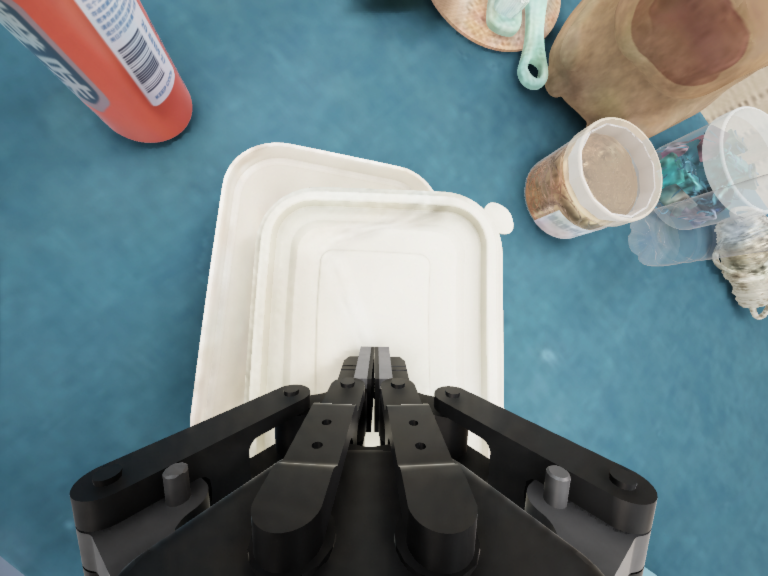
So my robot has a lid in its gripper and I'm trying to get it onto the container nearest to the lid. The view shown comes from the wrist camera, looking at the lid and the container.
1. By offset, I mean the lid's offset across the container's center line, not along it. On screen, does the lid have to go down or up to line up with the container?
Up

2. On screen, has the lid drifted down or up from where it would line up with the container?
Down

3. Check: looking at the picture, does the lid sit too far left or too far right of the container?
Too far right

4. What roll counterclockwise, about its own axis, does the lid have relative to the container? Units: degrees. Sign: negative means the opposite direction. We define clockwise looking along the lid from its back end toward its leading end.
1.7

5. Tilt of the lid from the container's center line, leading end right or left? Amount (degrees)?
right, 13.9 degrees

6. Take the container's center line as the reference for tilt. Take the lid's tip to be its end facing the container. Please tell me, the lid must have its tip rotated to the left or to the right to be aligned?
To the left.
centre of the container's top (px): (332, 307)
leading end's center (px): (379, 363)
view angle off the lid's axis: 7.6 degrees
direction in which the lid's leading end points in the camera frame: [-0.02, 0.10, 1.00]
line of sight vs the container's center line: 6.5 degrees

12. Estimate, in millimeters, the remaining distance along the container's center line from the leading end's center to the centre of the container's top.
Hard to tell when looking along the axis: about 18 to 39 mm. A side view would settle it.
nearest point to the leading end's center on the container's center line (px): (336, 306)
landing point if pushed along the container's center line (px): (370, 358)
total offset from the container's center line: 38 mm
